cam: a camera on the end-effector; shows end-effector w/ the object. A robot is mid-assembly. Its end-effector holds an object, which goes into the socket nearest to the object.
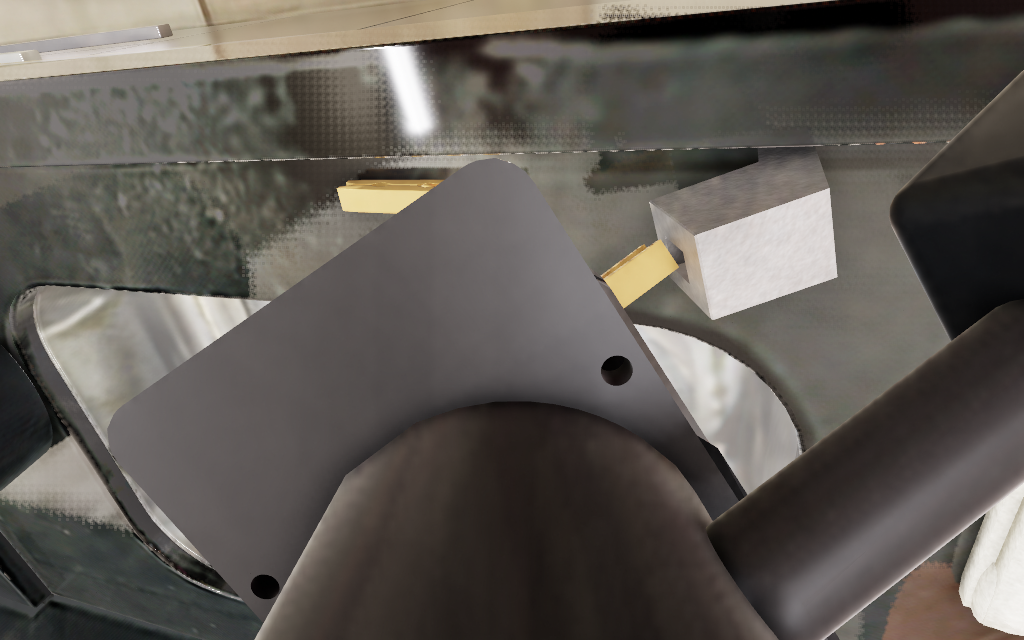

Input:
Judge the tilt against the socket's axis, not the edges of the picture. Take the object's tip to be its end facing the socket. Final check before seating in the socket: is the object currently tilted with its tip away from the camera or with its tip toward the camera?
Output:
It is tilted with its tip 10.5° away from the camera.

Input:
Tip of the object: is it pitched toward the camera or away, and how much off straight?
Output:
Away, 10.5°

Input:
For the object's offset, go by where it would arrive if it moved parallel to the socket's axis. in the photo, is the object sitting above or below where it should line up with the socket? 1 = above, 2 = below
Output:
1

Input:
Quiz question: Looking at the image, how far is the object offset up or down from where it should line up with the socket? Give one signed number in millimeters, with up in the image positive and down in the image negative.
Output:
+3 mm

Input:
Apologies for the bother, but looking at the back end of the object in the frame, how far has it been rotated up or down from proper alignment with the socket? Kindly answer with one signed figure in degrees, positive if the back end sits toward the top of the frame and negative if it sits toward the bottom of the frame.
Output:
-16.7°

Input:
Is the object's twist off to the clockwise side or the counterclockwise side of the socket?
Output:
counterclockwise

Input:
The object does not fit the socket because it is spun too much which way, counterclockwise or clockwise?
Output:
counterclockwise

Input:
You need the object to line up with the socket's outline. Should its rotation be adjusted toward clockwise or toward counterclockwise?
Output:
It should be adjusted toward clockwise.
